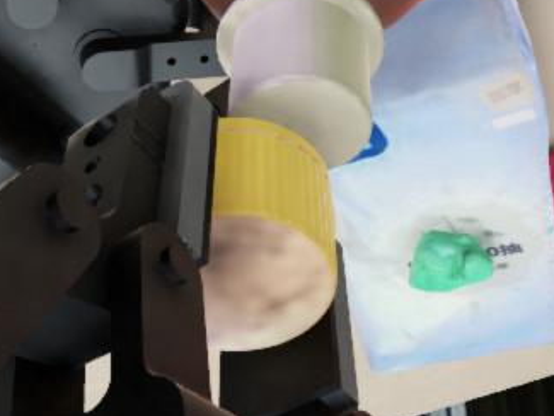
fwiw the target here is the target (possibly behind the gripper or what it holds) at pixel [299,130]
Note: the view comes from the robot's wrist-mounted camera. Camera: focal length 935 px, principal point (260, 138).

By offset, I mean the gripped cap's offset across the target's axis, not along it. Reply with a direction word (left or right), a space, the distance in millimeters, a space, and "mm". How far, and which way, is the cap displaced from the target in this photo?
left 10.5 mm

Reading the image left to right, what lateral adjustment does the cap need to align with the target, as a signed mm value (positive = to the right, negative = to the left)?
+10.5 mm

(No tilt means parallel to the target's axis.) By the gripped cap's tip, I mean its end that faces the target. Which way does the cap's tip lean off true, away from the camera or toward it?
Away

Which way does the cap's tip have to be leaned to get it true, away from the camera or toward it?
Toward

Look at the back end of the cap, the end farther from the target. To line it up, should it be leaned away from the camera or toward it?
Away

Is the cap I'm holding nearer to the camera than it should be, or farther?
It's farther than it should be.

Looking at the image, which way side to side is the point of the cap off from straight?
Left

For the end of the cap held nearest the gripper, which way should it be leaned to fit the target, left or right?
left
